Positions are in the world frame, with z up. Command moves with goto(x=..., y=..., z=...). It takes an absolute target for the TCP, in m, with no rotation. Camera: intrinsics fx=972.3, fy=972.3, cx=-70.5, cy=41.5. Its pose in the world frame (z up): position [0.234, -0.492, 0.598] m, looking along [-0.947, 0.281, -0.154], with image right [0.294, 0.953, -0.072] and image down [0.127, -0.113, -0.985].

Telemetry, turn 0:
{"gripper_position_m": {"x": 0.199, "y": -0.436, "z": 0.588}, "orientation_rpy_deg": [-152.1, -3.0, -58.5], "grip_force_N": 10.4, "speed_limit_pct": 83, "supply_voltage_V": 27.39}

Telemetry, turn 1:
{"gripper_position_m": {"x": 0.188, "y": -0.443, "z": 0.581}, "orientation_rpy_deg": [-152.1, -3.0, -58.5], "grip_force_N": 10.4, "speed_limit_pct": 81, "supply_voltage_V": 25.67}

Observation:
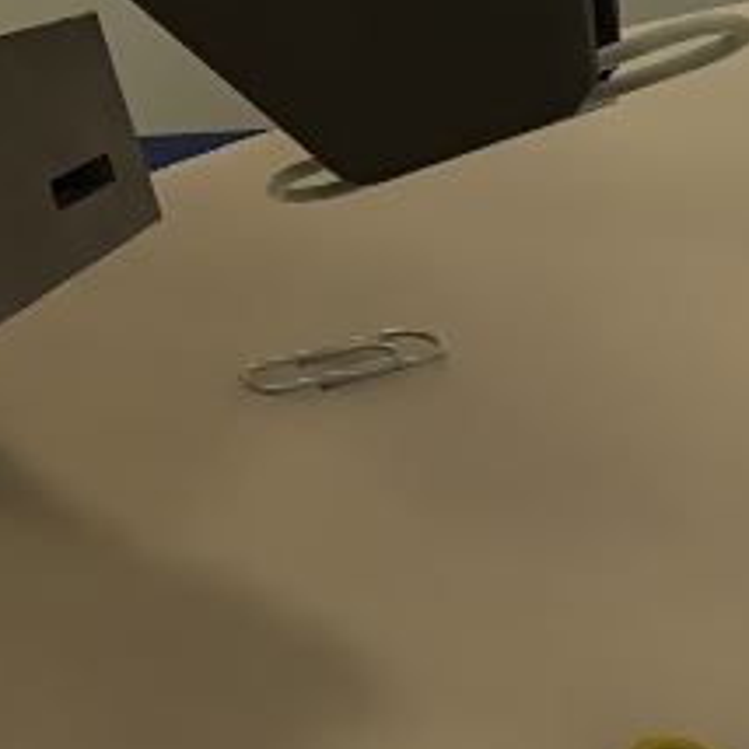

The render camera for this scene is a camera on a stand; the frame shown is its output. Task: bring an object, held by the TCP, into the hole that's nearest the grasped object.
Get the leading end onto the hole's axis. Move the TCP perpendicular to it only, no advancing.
goto(x=0.187, y=-0.443, z=0.584)
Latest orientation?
[-152.1, -3.0, -58.5]
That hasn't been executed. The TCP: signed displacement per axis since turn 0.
{"x": -0.011, "y": -0.007, "z": -0.007}
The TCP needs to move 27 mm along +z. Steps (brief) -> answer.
Now at {"x": 0.188, "y": -0.443, "z": 0.581}
Move by {"x": 0.000, "y": 0.000, "z": 0.027}
x: 0.188 + 0.000 = 0.188
y: -0.443 + 0.000 = -0.443
z: 0.581 + 0.027 = 0.608
So: goto(x=0.188, y=-0.443, z=0.608)
